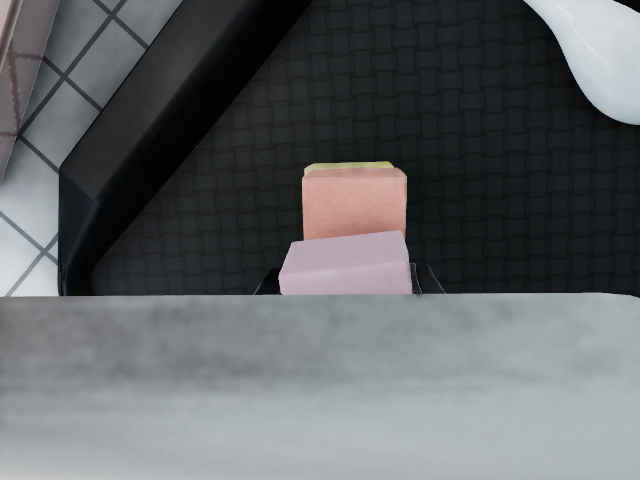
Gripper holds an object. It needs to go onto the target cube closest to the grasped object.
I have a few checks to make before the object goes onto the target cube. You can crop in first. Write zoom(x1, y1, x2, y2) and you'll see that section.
zoom(220, 50, 580, 410)
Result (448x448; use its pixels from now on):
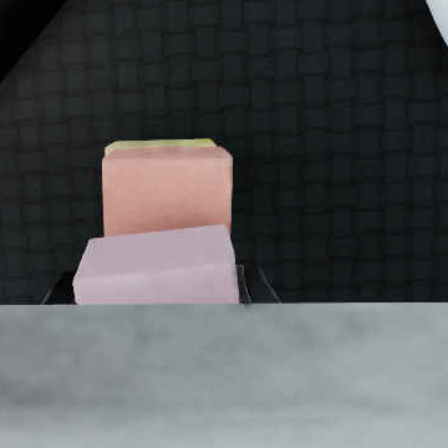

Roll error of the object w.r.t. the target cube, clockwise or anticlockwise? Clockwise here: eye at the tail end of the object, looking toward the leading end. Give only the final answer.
Anticlockwise

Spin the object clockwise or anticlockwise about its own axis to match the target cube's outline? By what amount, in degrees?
Clockwise, 5 deg
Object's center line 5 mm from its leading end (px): x=164, y=302
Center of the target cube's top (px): x=167, y=221
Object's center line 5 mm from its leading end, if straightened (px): x=163, y=301
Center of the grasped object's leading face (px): x=164, y=295
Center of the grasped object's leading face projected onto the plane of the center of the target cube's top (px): x=165, y=281
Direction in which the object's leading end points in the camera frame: [0.06, -0.25, 0.97]

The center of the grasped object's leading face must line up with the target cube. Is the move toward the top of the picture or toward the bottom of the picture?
Up

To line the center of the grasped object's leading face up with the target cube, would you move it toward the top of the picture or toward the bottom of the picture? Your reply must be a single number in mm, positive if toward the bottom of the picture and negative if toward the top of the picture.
-16.4
